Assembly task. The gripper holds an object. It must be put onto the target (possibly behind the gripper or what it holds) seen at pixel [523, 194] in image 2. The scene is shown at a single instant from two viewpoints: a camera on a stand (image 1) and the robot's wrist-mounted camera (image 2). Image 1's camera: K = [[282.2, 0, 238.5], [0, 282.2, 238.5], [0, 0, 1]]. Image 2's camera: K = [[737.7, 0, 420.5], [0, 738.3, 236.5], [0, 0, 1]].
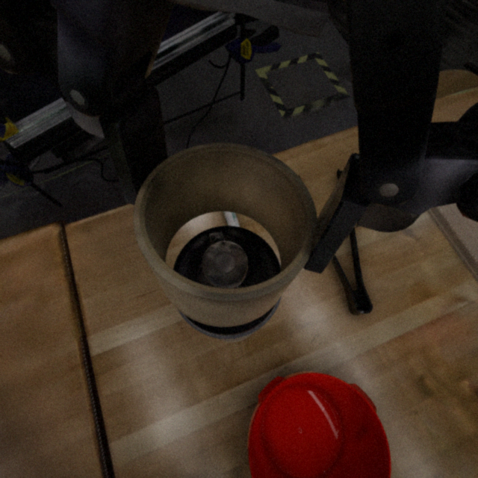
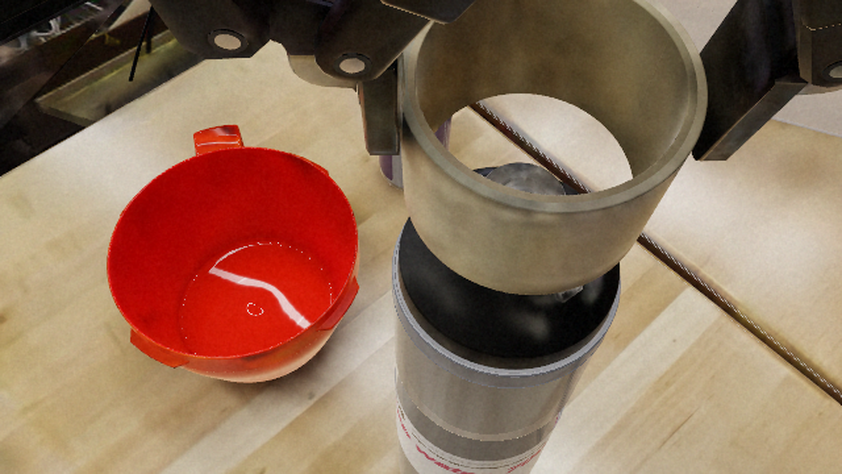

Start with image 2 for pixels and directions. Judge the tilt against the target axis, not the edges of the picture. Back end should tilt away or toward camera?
away
